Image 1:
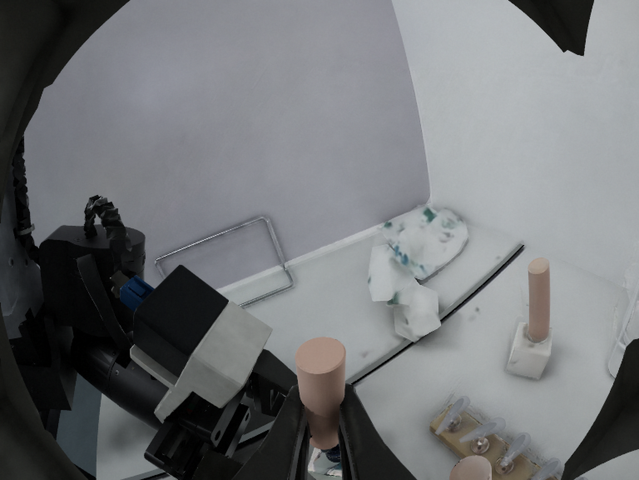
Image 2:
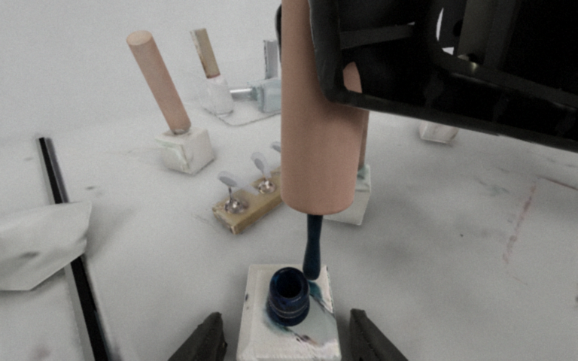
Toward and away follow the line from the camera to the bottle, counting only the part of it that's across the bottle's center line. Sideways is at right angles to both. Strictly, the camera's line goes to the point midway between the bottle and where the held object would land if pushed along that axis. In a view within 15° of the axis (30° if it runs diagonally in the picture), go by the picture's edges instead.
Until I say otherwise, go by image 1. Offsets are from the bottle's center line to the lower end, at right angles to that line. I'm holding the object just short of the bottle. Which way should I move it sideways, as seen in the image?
Right.
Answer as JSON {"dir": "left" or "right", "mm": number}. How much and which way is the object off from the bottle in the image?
{"dir": "left", "mm": 5.0}
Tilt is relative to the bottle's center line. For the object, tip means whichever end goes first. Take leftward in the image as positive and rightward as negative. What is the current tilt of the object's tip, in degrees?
9°
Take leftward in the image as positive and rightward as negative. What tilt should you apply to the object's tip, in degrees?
-9°
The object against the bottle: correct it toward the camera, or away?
away
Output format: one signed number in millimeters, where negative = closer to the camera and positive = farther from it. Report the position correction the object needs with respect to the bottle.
3.3
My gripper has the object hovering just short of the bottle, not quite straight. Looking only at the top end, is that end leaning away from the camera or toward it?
Toward the camera.
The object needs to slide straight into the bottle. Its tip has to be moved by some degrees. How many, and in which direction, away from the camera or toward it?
9 degrees, toward the camera.
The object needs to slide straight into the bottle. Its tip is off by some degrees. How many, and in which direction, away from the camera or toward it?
9 degrees, away from the camera.
